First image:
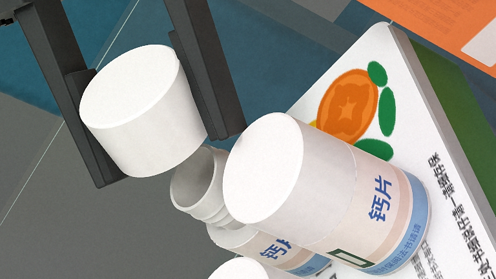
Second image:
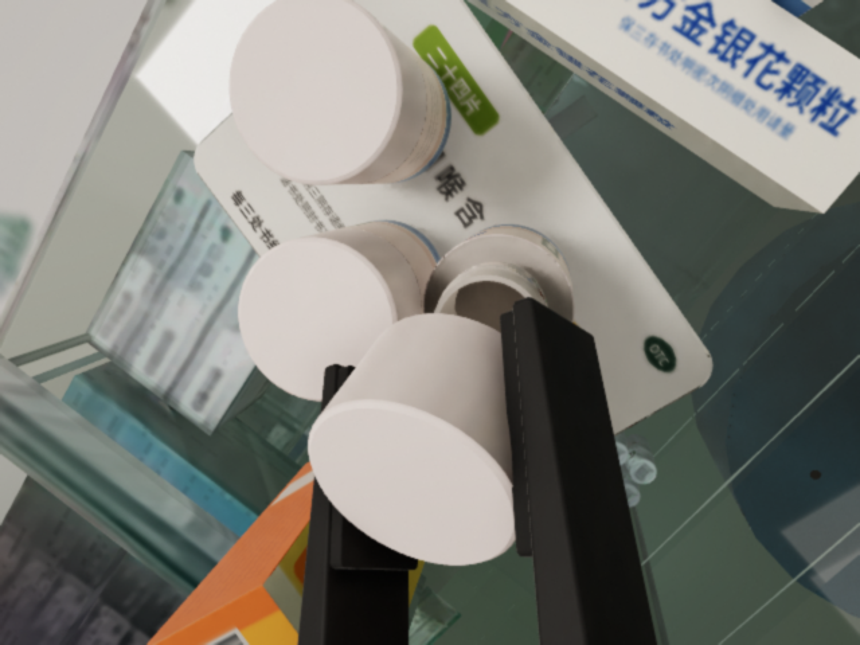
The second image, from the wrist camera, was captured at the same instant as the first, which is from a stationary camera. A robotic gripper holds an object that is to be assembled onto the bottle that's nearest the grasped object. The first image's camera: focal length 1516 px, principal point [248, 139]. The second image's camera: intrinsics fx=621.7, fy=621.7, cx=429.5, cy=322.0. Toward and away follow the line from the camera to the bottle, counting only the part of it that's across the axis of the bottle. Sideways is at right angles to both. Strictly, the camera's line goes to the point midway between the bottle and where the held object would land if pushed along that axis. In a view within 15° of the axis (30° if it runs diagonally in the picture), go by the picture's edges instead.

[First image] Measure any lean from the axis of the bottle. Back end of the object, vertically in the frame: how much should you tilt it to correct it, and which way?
24.5°, down
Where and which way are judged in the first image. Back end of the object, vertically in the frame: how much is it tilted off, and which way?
24.5°, up
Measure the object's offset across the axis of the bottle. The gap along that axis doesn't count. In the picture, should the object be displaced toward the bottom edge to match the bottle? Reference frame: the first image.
Yes
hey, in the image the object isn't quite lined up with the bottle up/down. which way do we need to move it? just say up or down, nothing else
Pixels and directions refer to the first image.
down
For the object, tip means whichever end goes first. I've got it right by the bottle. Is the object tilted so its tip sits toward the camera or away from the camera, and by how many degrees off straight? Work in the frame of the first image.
Tip away from the camera, 3.9°
